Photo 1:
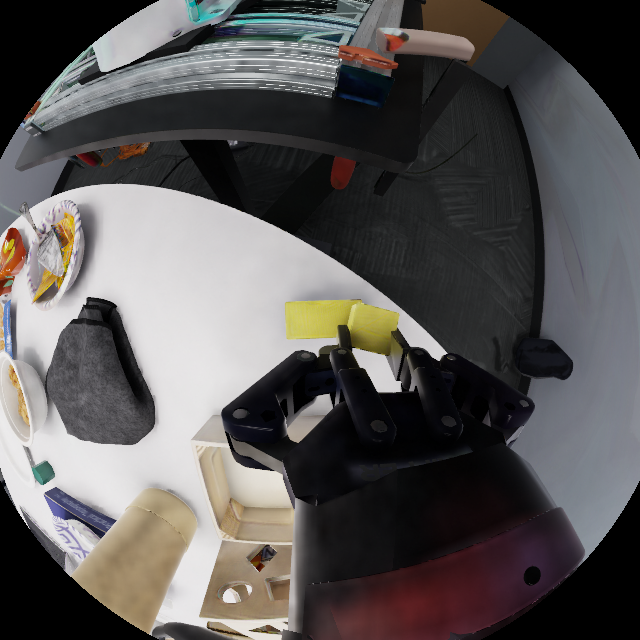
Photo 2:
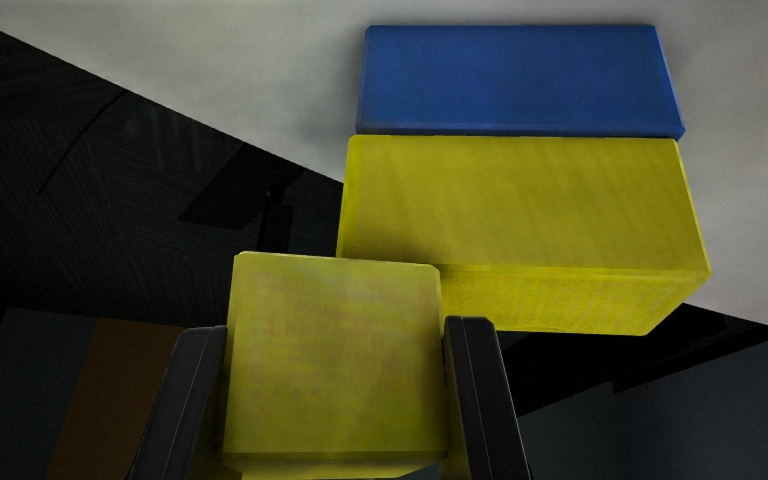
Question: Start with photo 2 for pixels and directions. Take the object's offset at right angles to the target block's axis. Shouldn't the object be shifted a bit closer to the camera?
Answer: No
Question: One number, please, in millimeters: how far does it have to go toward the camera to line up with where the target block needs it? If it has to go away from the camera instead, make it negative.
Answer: -8.4 mm
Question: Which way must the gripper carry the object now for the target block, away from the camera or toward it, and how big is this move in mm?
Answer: Away from the camera, 8.4 mm.
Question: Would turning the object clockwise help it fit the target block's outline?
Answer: No.
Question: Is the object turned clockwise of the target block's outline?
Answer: Yes.
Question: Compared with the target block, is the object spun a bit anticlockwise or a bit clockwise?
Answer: clockwise
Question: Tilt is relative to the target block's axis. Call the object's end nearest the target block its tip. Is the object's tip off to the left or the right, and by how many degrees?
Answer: The left, 5°
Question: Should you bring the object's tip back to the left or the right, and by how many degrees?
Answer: The right, 5°
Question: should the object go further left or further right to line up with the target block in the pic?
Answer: further right
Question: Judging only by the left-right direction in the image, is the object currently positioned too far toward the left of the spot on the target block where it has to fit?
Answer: Yes
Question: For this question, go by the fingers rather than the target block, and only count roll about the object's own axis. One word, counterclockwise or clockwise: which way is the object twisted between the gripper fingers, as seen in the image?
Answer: clockwise
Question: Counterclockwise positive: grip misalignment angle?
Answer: -12°
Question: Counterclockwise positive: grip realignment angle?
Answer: +12°
